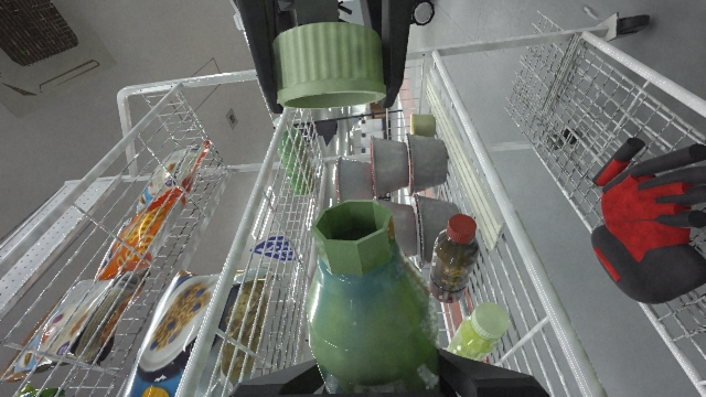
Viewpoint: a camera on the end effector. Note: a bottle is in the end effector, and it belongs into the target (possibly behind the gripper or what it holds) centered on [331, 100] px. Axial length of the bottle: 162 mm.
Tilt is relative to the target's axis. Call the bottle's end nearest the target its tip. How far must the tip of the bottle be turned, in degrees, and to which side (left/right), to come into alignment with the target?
5.2 degrees, right
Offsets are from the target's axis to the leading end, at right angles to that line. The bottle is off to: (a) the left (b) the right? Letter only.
b
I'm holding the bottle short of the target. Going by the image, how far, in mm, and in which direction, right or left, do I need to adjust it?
2.5 mm, left
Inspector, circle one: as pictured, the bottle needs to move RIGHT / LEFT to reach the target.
Left
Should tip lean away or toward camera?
away
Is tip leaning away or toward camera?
toward
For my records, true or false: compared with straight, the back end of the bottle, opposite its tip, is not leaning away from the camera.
False
